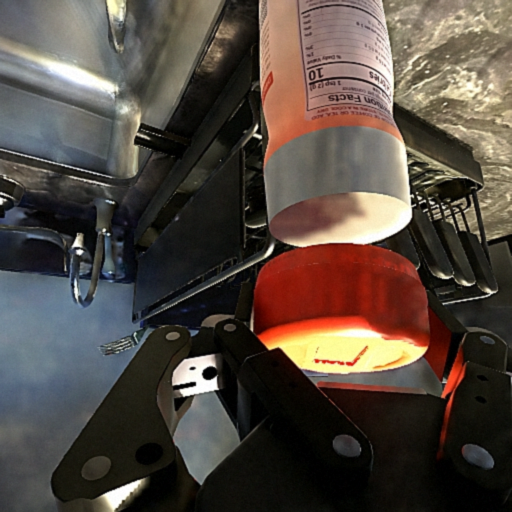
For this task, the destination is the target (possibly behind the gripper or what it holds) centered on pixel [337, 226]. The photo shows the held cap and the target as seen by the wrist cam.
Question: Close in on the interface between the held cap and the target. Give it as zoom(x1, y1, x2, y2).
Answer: zoom(202, 120, 512, 430)
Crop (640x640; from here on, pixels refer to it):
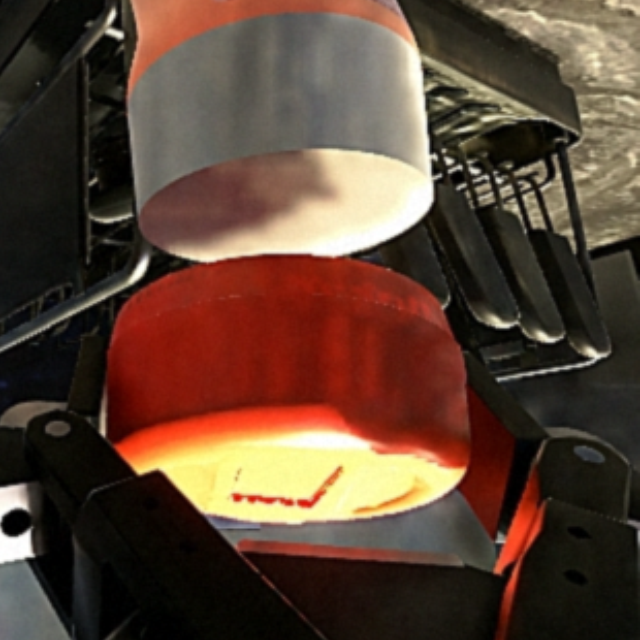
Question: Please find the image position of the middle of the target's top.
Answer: (279,219)
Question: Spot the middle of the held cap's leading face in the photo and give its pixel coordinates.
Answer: (272,337)
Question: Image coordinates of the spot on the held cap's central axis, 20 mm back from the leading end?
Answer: (276,422)
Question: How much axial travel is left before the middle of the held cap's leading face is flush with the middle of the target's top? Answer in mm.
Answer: 27.6 mm
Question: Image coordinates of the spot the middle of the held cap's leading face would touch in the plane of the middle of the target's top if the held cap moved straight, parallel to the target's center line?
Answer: (262,225)
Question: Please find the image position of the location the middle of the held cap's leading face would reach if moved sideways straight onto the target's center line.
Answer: (289,333)
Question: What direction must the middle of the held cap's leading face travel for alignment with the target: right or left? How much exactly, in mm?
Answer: right, 3.9 mm
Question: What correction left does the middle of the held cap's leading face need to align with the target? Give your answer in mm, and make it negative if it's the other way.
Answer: -3.9
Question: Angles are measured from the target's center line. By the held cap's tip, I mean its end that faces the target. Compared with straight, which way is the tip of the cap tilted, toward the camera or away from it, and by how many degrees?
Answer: Away from the camera, 13°
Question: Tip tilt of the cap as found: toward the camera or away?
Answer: As found, the tip is tilted 13° away from the camera.
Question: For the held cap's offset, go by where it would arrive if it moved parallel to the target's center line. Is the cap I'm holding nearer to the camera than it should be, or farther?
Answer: It's farther than it should be.
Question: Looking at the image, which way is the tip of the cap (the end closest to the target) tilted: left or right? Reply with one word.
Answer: right
